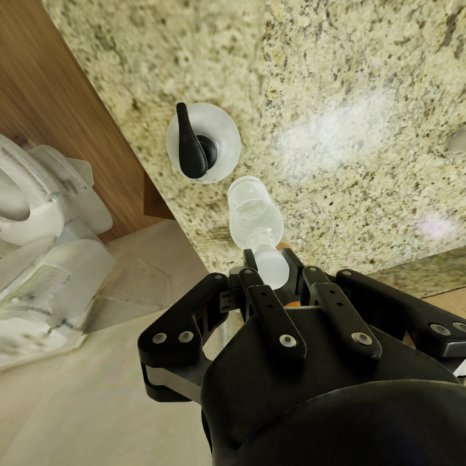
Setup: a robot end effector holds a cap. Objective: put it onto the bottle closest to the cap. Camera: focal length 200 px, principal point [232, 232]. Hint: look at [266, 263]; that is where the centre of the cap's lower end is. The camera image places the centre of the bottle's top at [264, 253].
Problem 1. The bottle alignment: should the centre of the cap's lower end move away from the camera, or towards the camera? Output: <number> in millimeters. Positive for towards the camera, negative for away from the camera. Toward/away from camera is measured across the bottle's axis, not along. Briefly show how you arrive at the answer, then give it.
Leading end at [266, 263], bottle at [264, 253]
Gap along the axis ≈ 16.4 mm
Pushed straight on, it lands at [263, 251]
Its miss has a component of 1.6 px towards the camera
Scale that way ≈ 0.87 px/mm
Offset = 1.6 / 0.87 = 1.8 mm
So: -1.8
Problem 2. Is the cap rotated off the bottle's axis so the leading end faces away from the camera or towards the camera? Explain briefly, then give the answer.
Leading end at [266, 263]
10 mm back along its center line: [269, 269]
If it were straight, that would be at [269, 271]
The difference has a component of 2.0 px towards the camera
At about 0.94 px/mm, that's 2.0 / 0.94 = 2.1 mm
Its rear end leans asin(2.1 / 10) = 12° that way, so its leading end points away from the camera
So: Away
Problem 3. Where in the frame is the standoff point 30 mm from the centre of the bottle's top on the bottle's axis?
[270, 276]
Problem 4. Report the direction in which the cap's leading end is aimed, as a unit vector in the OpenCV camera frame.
[-0.04, -0.32, 0.95]
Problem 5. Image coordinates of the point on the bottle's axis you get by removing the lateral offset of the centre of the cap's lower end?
[267, 264]
